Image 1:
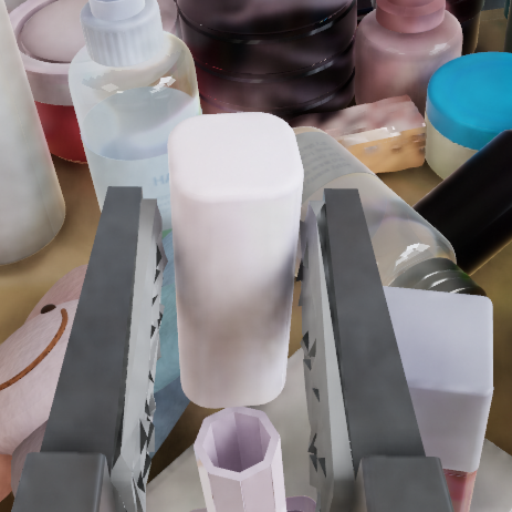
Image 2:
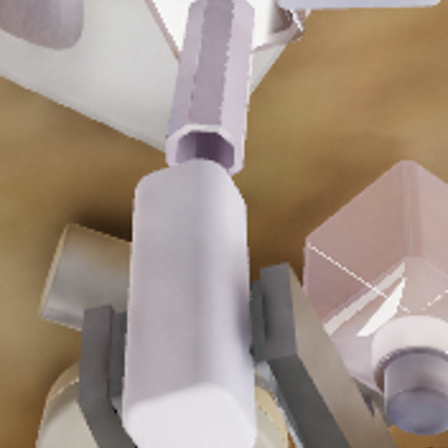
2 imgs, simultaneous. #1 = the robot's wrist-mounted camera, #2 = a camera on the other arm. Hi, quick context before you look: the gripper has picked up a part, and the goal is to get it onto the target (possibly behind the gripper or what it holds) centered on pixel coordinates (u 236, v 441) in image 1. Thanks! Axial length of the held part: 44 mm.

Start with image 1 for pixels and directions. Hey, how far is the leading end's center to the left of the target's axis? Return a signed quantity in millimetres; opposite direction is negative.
-1.0
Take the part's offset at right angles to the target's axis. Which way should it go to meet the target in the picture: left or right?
Left
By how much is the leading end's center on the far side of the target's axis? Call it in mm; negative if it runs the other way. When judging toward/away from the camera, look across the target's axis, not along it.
4.1
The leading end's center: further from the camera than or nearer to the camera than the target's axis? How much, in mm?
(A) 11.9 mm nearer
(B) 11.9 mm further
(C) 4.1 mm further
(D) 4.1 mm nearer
C
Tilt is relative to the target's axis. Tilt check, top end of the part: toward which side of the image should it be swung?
Left
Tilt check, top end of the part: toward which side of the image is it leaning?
Right
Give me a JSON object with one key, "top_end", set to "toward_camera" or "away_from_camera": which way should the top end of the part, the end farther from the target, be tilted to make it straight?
{"top_end": "away_from_camera"}
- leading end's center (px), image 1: (231, 363)
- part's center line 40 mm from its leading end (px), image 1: (234, 171)
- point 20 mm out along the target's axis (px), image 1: (224, 367)
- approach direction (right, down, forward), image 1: [0.10, 0.74, 0.66]
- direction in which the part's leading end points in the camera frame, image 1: [0.00, 0.74, 0.68]
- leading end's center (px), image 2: (190, 199)
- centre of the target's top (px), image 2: (204, 154)
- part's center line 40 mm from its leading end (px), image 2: (189, 411)
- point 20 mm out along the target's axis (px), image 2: (192, 240)
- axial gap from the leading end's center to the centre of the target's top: 15.3 mm
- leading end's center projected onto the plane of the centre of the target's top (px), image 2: (199, 135)
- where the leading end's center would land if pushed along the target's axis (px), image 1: (239, 419)
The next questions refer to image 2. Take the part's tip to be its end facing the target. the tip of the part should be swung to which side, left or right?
right
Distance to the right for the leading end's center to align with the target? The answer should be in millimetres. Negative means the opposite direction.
1.3
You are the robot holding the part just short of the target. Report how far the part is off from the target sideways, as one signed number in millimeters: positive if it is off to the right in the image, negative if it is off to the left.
-1.3 mm
